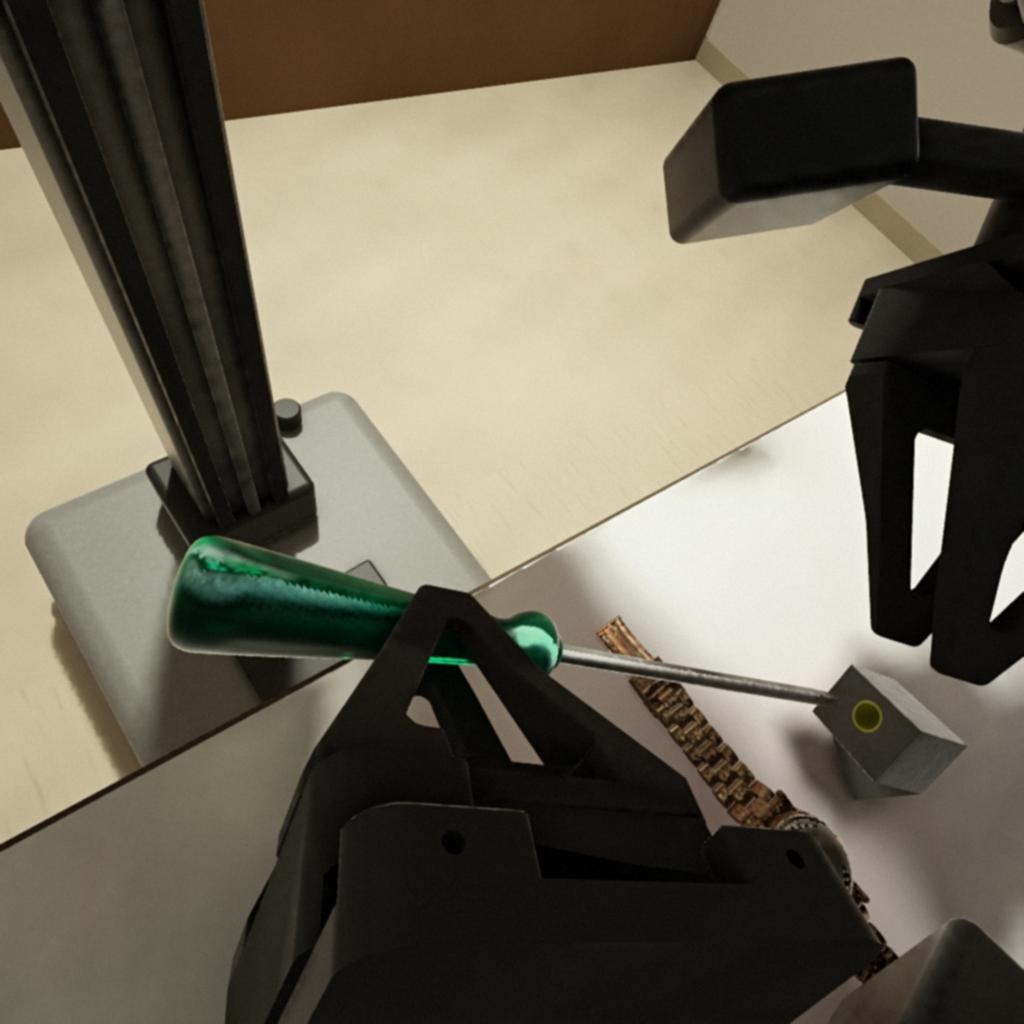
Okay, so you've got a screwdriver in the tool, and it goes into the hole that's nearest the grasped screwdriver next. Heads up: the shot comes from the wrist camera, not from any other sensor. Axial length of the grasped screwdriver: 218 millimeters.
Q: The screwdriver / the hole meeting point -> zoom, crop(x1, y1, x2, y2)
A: crop(790, 660, 910, 780)
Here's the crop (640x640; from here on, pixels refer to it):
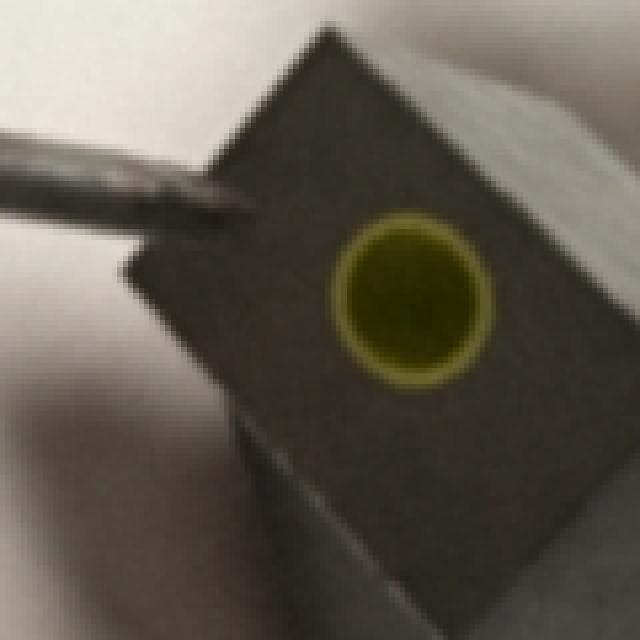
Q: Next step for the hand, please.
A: Tilt the screwdriver's tail end 5.8 degrees toward the top of the picture, pivoting on its leading end. Shift the screwdriver 2 mm toward the bottom of the picture. Then slide it straight in.
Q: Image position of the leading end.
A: (264, 217)
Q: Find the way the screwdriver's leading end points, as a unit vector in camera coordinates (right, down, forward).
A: [0.89, 0.23, 0.39]
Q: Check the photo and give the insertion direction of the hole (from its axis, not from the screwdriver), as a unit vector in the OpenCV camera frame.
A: [0.86, 0.33, 0.39]
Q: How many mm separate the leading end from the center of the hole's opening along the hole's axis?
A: 16 mm
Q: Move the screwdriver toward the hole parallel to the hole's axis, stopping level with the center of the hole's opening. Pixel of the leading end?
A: (413, 265)
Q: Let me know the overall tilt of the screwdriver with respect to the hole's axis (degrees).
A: 5.9
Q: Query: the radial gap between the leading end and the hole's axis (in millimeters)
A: 2
